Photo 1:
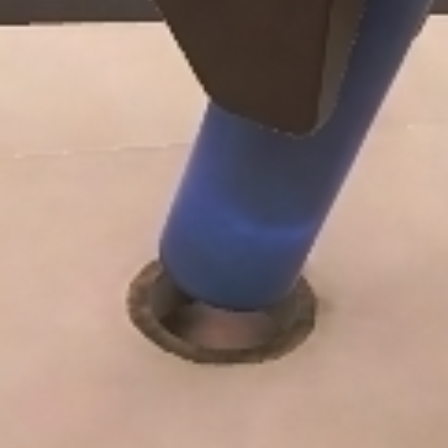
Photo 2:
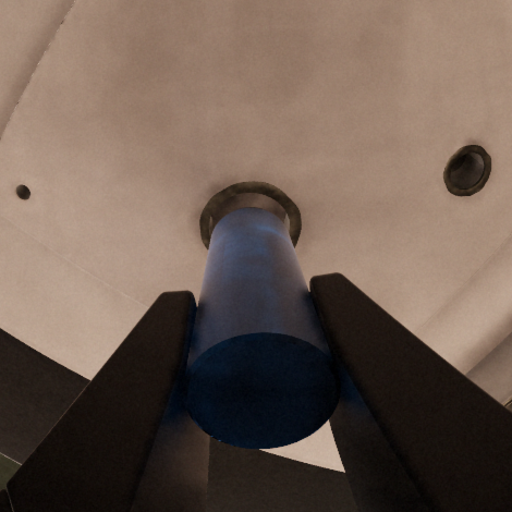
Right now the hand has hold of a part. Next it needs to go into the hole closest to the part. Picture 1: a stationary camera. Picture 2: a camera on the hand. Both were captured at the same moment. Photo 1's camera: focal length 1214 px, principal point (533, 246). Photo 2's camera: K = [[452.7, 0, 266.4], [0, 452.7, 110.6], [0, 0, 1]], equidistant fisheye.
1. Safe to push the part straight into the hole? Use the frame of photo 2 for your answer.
Not yet. Tilt the part's back end 13.6° farther from the camera, pivoting on its leading end. Then slide it straight in.
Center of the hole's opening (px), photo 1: (225, 299)
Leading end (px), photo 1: (228, 260)
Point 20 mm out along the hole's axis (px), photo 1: (239, 161)
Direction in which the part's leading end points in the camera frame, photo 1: [-0.43, 0.65, 0.62]
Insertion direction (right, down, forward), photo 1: [-0.23, 0.78, 0.59]
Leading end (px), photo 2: (250, 244)
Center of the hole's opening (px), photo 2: (249, 228)
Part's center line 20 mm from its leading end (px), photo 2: (253, 285)
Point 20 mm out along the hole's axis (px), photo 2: (252, 287)
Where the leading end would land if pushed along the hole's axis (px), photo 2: (249, 229)
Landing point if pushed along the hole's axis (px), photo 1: (223, 299)
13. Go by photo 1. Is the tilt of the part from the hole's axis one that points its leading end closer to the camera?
No
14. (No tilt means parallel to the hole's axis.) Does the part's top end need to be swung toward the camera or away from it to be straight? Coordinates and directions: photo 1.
The top end needs to be swung away from the camera.
